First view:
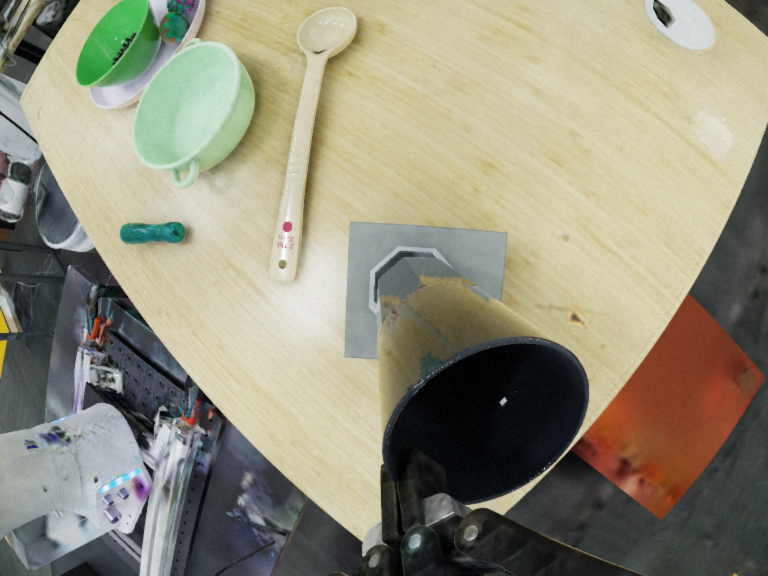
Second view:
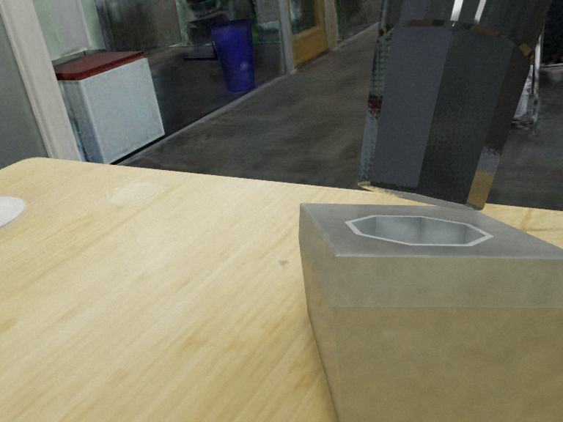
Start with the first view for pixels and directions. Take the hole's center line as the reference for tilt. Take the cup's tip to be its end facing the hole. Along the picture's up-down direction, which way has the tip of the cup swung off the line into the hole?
Upward
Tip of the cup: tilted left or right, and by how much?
Left by 8.2°
